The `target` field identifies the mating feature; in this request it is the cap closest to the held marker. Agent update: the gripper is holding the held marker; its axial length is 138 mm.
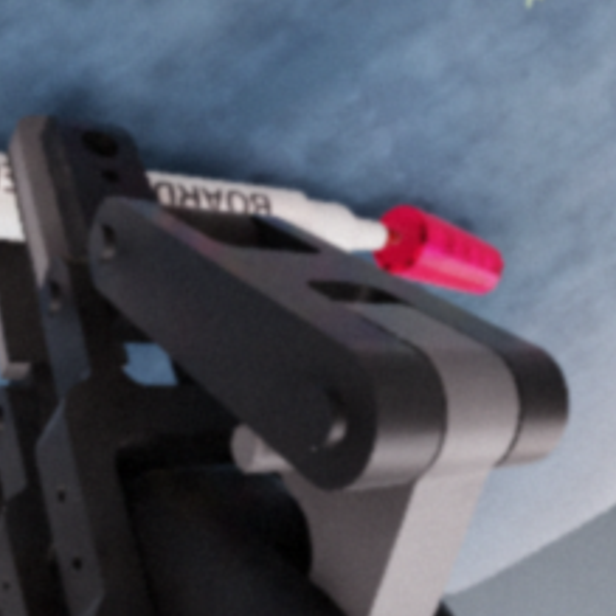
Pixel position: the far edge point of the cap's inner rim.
(379, 232)
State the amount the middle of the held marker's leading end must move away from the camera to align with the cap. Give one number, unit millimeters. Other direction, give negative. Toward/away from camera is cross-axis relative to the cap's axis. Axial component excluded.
+0.5
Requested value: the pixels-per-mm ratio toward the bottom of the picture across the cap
4.2
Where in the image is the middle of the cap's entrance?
(398, 239)
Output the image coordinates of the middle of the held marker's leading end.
(400, 238)
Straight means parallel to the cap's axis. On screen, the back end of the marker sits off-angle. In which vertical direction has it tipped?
Down
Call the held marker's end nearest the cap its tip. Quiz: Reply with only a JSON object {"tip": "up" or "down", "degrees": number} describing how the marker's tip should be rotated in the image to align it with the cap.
{"tip": "down", "degrees": 10}
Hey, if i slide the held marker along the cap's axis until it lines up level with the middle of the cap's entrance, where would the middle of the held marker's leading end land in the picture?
(400, 238)
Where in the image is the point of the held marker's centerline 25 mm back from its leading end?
(317, 229)
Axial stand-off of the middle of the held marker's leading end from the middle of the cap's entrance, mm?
0.3 mm
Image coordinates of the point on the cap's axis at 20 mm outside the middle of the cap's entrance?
(345, 219)
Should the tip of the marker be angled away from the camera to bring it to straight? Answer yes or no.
yes
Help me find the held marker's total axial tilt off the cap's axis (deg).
13°
